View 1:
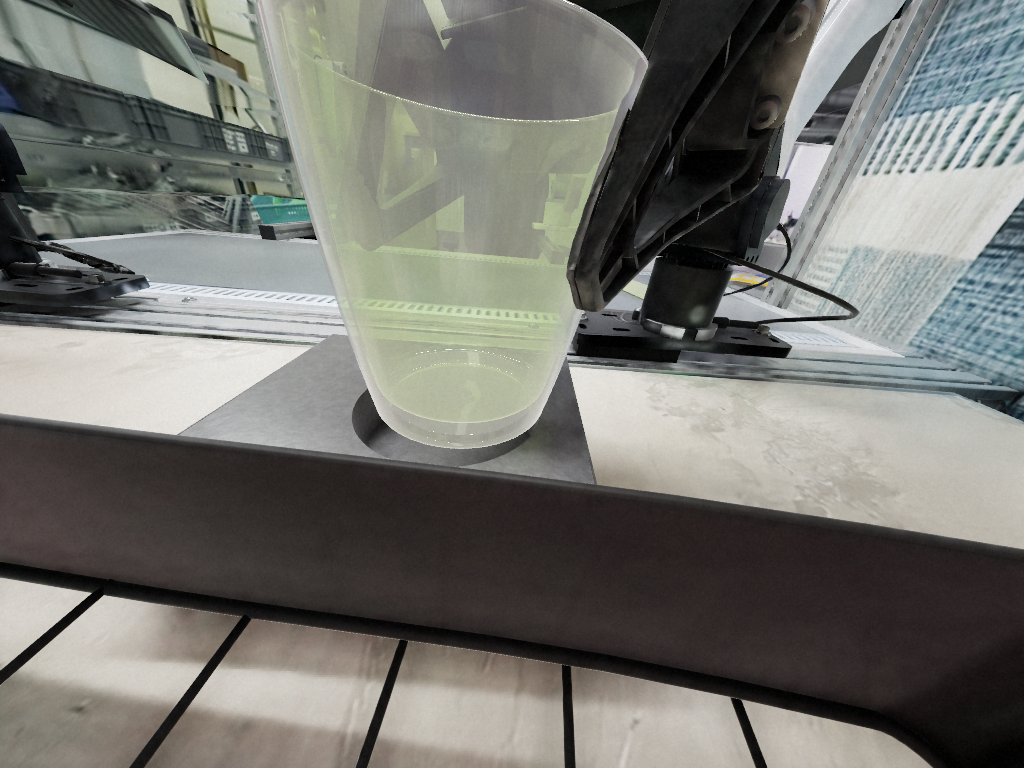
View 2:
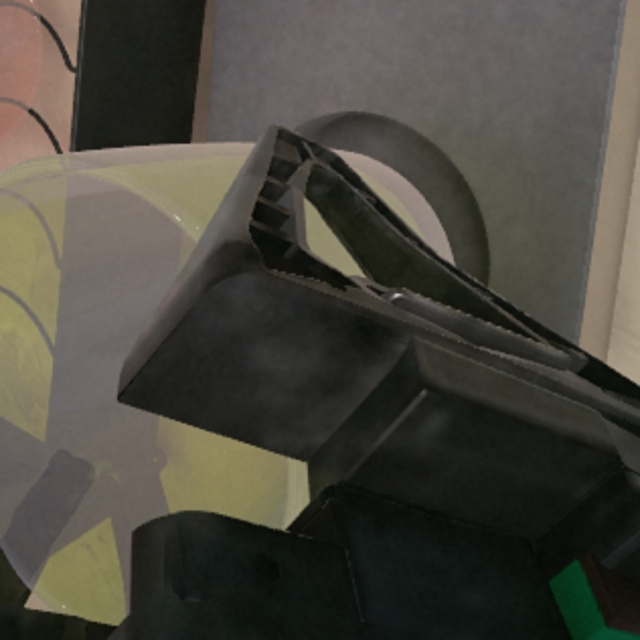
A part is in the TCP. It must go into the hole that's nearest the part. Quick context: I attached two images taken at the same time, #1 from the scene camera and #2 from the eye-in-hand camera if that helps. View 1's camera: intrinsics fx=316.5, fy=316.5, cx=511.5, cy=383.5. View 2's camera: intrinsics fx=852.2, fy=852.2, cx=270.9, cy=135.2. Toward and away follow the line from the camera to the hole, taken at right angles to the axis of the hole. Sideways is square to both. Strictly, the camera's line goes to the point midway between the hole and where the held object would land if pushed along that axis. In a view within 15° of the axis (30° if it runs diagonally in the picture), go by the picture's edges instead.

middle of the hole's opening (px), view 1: [450, 402]
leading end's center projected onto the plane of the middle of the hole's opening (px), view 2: [350, 265]
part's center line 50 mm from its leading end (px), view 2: [229, 330]
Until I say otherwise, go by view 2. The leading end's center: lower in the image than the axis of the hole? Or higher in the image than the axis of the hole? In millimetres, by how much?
lower, 3 mm
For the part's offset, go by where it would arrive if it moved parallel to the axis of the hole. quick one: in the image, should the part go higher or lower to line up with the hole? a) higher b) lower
a
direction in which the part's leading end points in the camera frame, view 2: [0.54, -0.12, 0.84]
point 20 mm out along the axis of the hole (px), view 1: [450, 356]
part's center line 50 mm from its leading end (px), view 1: [467, 258]
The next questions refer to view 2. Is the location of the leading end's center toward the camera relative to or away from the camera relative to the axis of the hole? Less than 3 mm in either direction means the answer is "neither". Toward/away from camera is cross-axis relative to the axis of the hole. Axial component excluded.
away
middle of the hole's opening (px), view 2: [356, 247]
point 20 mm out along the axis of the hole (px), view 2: [317, 265]
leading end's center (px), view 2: [343, 268]
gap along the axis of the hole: 4 mm
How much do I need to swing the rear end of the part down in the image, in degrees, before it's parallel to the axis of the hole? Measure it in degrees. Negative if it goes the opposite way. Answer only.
-1
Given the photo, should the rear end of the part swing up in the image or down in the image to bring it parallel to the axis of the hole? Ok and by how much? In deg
up, 1°
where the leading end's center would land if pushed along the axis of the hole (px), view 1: [462, 405]
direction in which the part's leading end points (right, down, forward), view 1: [-0.11, 0.87, 0.49]
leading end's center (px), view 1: [462, 397]
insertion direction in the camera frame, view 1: [-0.08, 0.87, 0.49]
